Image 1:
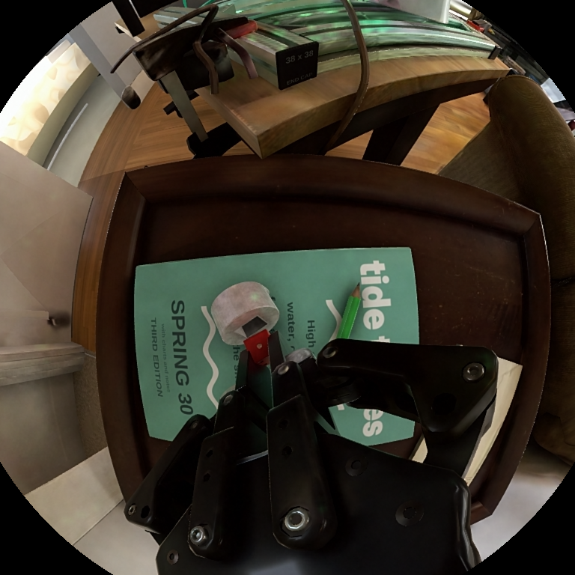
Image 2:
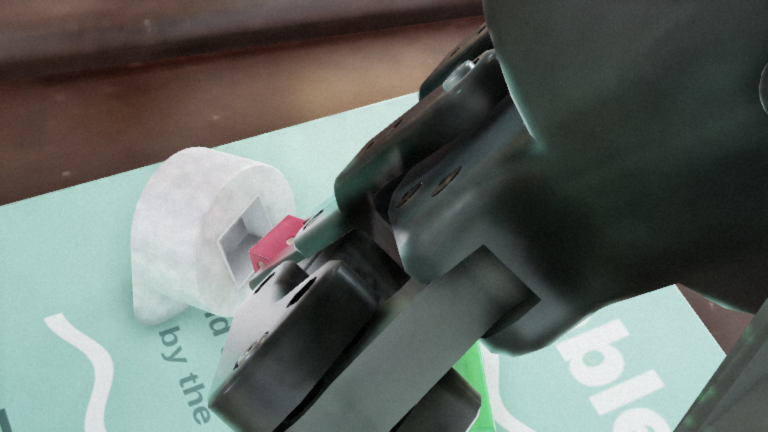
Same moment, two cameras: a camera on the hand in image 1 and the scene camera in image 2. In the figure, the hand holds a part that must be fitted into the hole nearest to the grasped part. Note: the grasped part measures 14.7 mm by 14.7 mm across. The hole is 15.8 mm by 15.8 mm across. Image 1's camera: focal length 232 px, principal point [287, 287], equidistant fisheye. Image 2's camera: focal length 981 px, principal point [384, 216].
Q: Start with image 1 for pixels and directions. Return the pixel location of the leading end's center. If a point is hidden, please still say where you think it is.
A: [258, 338]
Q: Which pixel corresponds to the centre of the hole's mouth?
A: [251, 327]
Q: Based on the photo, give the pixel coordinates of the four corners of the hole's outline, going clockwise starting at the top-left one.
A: [234, 331], [257, 315], [267, 323], [247, 337]
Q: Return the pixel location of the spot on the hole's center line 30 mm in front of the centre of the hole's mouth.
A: [276, 371]
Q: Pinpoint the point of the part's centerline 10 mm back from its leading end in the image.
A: [265, 353]
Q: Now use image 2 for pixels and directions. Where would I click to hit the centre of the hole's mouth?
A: [248, 241]
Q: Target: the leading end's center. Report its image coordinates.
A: [274, 255]
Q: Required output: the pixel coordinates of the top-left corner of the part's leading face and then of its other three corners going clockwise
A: [246, 250], [288, 213], [300, 260], [261, 298]
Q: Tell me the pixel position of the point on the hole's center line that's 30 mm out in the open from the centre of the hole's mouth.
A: [354, 275]
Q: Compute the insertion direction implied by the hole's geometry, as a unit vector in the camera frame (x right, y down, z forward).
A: [-0.84, -0.24, 0.48]
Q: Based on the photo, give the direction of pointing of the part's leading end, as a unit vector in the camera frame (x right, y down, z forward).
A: [-0.81, -0.26, 0.52]
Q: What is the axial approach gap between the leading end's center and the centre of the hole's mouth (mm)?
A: 7.2 mm
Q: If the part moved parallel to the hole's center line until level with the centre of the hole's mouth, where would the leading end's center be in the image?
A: [250, 248]
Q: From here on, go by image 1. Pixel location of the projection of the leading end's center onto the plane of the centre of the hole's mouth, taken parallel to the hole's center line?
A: [253, 328]
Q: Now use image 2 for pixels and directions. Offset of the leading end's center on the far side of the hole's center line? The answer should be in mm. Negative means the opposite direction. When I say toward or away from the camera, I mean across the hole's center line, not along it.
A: 1.6
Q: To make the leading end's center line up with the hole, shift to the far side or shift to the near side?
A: Near side
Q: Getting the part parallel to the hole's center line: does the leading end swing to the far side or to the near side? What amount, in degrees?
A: Near side, 3°
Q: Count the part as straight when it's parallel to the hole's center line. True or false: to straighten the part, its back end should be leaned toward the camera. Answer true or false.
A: false
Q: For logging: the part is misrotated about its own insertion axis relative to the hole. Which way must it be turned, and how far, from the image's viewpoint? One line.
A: counterclockwise 6 degrees
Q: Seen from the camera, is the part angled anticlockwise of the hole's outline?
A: No
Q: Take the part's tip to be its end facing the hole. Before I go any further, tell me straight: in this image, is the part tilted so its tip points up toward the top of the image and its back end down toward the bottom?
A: Yes
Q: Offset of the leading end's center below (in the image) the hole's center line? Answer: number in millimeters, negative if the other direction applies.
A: 1.3
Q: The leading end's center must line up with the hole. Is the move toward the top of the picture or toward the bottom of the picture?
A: Up
